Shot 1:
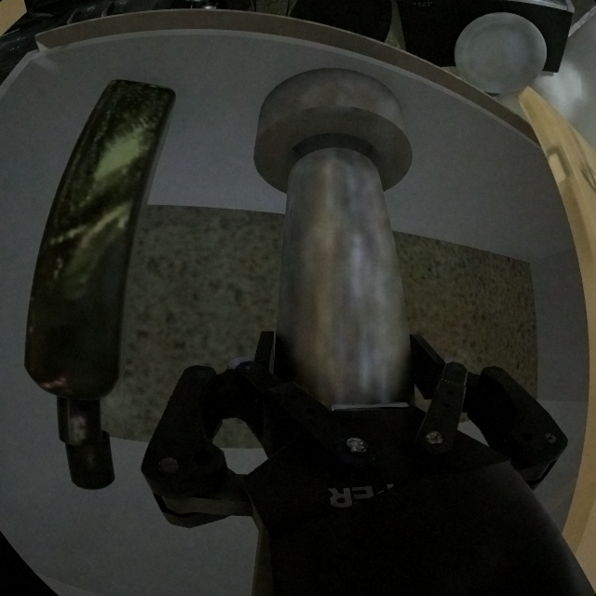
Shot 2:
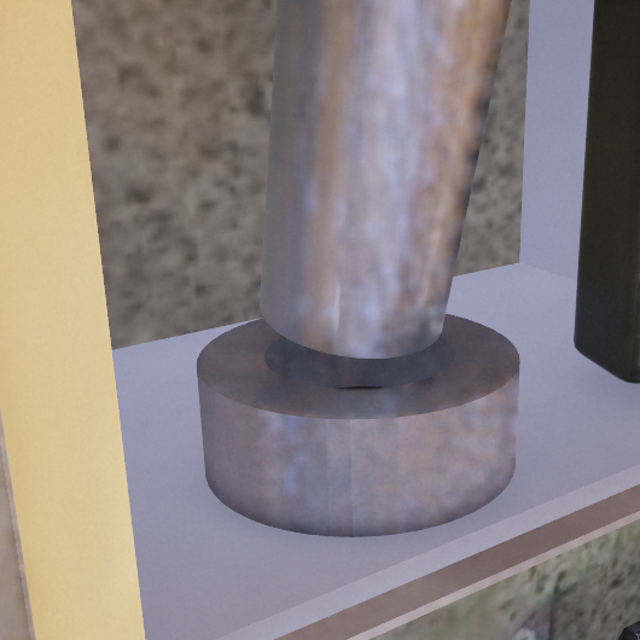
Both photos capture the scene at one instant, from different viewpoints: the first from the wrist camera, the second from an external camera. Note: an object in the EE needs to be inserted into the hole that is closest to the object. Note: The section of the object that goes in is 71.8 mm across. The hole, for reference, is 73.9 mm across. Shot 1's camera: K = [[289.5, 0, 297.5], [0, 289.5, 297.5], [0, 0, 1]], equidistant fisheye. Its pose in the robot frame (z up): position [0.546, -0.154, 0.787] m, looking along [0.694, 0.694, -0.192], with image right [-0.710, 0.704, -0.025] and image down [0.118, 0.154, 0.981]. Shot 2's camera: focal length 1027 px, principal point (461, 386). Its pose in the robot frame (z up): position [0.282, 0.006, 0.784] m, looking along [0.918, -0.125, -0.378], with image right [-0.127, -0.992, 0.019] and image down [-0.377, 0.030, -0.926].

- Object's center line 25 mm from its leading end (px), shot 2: (360, 255)
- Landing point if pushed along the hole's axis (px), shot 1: (333, 167)
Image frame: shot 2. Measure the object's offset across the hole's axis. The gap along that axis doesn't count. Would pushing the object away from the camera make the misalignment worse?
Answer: Yes
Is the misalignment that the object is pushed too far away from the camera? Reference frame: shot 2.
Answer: Yes
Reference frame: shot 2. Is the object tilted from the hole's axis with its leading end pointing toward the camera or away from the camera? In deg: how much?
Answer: 8.0° away
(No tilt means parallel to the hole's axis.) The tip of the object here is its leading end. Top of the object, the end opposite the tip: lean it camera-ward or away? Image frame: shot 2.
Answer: Away
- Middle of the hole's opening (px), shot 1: (333, 164)
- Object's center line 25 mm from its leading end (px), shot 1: (335, 206)
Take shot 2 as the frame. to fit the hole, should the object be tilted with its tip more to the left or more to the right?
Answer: right
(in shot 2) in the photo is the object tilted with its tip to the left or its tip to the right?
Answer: left
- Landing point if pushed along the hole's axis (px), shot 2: (352, 351)
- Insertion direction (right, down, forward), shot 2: [-0.02, 0.93, 0.38]
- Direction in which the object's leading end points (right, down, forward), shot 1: [0.02, -0.92, 0.38]
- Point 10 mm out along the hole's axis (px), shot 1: (333, 174)
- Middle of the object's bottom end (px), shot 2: (352, 315)
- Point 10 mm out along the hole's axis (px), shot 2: (360, 328)
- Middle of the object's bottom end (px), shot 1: (334, 182)
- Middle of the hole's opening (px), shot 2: (360, 353)
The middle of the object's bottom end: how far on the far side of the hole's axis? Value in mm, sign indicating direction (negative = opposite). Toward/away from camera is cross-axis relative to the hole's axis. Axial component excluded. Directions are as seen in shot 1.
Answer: 4
